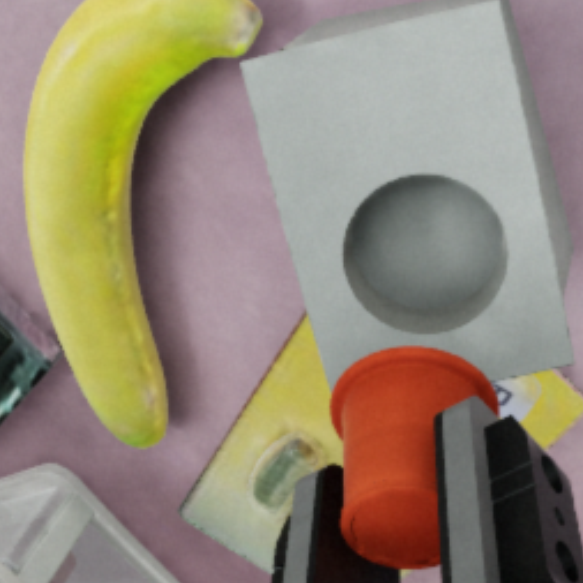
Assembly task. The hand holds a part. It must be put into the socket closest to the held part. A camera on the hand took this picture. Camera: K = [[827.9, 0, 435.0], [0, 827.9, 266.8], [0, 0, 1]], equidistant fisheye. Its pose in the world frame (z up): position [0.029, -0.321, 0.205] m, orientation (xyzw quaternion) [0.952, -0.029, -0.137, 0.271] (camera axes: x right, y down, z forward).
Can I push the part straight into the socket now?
Not yet. Tilt the part's back end 18° closer to the camera, pivoting on its leading end. Move the part 21.8 mm closer to the camera. Then guide it straight in.
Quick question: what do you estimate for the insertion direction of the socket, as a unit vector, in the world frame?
[-0.26, -0.26, -0.93]
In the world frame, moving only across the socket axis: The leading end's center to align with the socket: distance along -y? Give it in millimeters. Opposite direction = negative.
-20.6
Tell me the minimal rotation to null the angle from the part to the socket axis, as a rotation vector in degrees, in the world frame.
[-17, 3, 4]
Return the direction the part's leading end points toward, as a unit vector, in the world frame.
[-0.22, 0.05, -0.97]
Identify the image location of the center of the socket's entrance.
(425, 256)
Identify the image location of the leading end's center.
(414, 409)
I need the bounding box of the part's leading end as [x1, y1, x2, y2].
[330, 344, 499, 465]
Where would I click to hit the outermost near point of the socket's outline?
(431, 174)
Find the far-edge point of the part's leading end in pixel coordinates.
(410, 465)
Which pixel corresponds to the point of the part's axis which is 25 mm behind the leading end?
(408, 514)
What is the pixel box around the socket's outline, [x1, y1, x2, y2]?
[342, 174, 508, 334]
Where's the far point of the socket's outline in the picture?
(419, 334)
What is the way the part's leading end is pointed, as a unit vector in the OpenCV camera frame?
[0.02, -0.56, 0.83]
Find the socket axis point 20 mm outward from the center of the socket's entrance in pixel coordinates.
(422, 284)
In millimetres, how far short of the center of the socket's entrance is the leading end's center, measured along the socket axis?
Can't tell exactly when looking along the axis: probably 21 to 39 mm. A side view would settle it.
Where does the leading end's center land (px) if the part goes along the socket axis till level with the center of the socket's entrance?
(418, 353)
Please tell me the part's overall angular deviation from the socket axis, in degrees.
18°
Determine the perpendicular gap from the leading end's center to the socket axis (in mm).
21.8 mm
